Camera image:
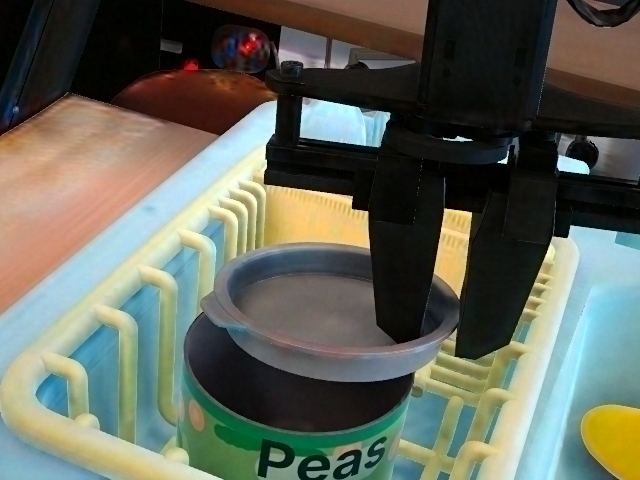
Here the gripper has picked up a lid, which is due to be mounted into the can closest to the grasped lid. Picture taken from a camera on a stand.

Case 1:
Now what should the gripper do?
Tilt the lid's top 2.6° right and 8.0° closer to the camera, pivoting on its bottom. Shift the lid 7.8 mm left and 1.7 mm closer to the camera. Then guide it straight in.
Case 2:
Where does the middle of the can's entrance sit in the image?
(300, 354)
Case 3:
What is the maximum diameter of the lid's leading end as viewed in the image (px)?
218 px
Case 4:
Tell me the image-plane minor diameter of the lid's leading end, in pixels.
102 px
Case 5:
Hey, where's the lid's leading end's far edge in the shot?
(340, 279)
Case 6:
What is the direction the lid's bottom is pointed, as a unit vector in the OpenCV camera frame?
[-0.10, 0.92, 0.39]
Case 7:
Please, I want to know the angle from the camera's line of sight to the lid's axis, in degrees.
62.3°
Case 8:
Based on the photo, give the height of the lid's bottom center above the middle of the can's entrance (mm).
10.4 mm
